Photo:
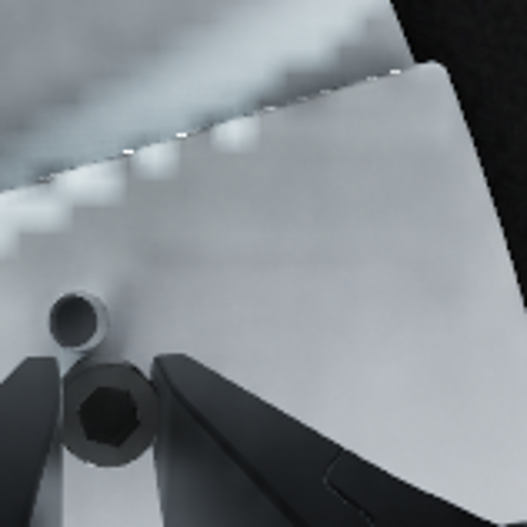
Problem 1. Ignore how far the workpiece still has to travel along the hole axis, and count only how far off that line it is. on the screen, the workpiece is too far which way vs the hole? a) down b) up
a

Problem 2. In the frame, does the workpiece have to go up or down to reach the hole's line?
It has to go up in the frame.

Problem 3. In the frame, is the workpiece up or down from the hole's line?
It's down from the line in the frame.

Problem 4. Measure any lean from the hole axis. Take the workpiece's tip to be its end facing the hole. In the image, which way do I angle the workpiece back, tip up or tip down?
Tip down

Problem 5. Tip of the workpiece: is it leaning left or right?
Right.

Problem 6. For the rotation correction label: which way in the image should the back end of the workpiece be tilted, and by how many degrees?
Right, 2°

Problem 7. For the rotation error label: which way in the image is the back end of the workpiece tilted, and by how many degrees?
Left, 2°

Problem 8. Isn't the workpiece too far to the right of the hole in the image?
Yes
